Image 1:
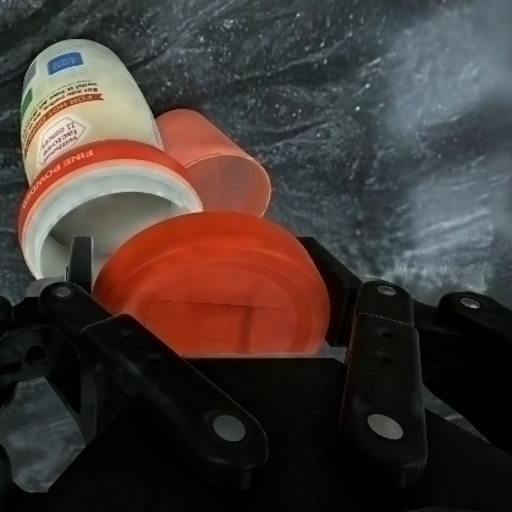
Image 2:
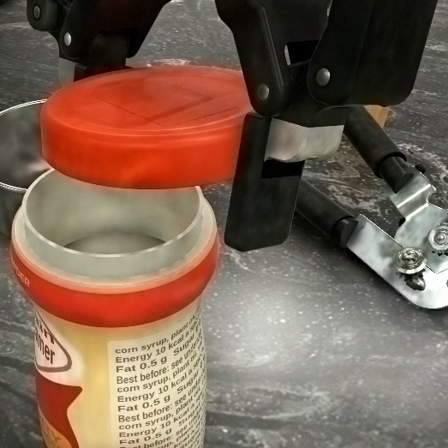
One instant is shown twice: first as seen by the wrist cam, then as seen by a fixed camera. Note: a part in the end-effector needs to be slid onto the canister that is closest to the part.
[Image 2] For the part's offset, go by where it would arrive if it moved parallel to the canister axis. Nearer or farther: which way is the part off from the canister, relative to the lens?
Nearer

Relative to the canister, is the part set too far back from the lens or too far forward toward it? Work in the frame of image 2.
Too far forward toward the lens, 14.6 mm.

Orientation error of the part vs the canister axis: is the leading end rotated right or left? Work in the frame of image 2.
Right

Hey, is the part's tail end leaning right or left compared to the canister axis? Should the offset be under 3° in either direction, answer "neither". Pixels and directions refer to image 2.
neither

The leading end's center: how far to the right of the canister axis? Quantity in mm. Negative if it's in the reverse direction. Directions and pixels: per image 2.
+16.5

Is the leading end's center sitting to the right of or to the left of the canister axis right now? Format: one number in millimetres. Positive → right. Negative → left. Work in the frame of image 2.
+16.5

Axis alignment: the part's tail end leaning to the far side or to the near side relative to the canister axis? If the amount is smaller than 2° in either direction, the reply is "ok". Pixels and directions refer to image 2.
Far side
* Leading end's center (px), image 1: [202, 305]
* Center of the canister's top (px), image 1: [120, 257]
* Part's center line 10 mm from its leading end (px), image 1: [208, 328]
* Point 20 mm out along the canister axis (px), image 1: [130, 296]
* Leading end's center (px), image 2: [161, 142]
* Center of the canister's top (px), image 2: [112, 200]
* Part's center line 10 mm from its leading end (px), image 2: [161, 110]
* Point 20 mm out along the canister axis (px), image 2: [110, 149]
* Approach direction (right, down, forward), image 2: [0.02, 0.71, 0.71]
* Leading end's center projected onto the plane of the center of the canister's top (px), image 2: [160, 223]
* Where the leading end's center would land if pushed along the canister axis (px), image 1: [176, 245]
